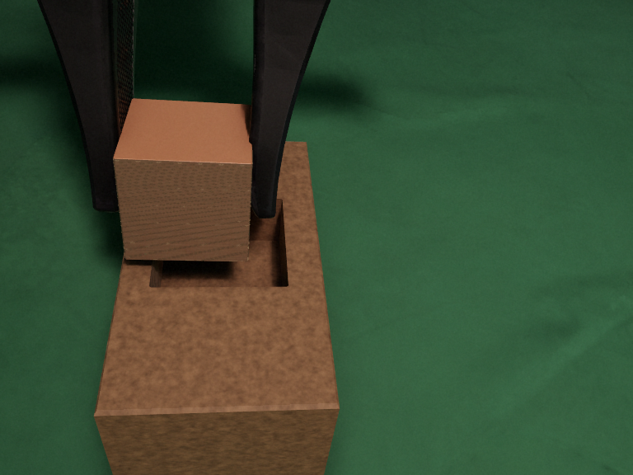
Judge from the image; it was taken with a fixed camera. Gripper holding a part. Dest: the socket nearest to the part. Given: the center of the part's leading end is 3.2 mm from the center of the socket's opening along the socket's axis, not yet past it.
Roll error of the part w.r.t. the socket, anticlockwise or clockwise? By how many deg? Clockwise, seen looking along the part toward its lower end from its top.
clockwise, 0.5°
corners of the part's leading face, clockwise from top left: [140, 192], [247, 196], [248, 262], [124, 260]
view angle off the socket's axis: 44.6°
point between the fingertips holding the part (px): [189, 208]
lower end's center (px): [191, 225]
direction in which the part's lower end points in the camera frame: [-0.10, 0.78, 0.62]
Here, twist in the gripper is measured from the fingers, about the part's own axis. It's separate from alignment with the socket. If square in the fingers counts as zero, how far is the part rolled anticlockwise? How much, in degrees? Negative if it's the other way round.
0.6
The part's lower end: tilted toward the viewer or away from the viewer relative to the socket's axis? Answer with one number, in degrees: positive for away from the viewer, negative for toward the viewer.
-6.5
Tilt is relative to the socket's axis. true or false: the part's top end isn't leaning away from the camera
false
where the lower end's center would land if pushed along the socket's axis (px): [191, 233]
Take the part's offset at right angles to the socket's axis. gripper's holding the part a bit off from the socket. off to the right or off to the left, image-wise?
to the left
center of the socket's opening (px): [221, 239]
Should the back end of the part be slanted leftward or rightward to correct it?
It should be slanted leftward.
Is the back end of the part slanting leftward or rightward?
It slants rightward.
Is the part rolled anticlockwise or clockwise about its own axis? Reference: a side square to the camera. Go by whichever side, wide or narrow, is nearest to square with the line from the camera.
clockwise
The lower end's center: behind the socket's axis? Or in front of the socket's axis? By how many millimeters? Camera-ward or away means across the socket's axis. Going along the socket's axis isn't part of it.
behind, 2.6 mm
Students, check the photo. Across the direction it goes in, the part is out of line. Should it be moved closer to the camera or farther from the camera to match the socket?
Closer
